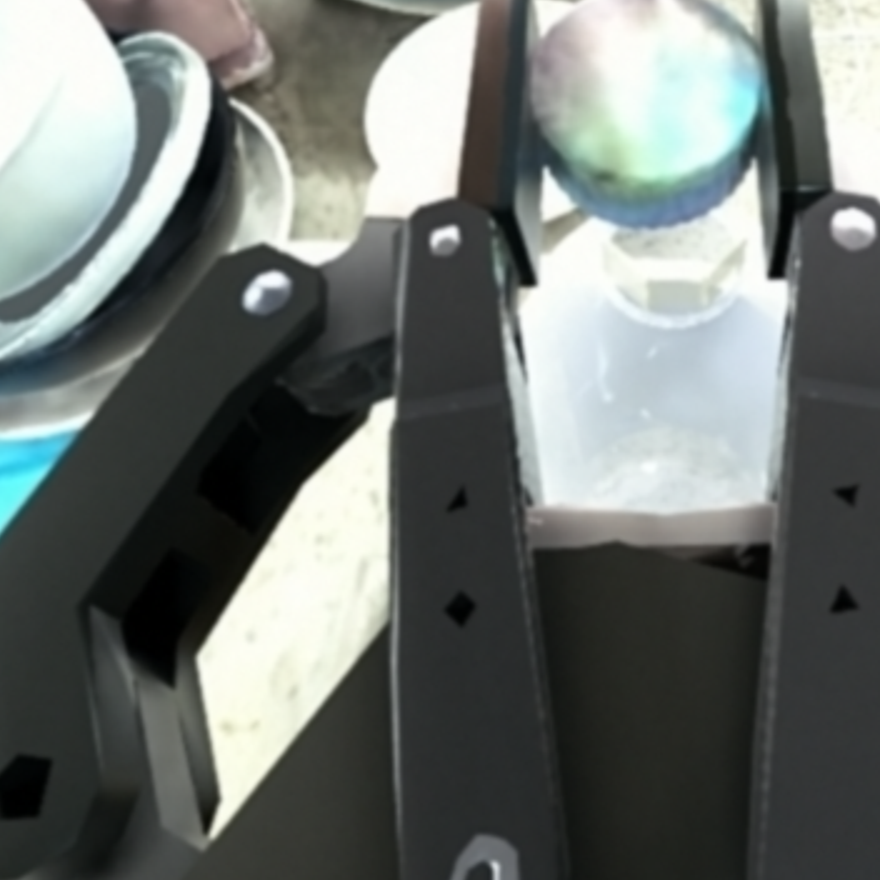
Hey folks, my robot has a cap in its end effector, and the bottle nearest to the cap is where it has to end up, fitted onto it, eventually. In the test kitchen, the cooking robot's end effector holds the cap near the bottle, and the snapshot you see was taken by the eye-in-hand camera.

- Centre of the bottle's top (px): [672, 213]
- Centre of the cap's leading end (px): [648, 128]
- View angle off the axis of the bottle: 32°
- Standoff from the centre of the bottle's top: 34 mm
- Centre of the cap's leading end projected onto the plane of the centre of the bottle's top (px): [650, 243]
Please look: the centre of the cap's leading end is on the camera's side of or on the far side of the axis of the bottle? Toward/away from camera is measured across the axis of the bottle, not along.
Camera's side
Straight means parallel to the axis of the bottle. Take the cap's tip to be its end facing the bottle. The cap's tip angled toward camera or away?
away
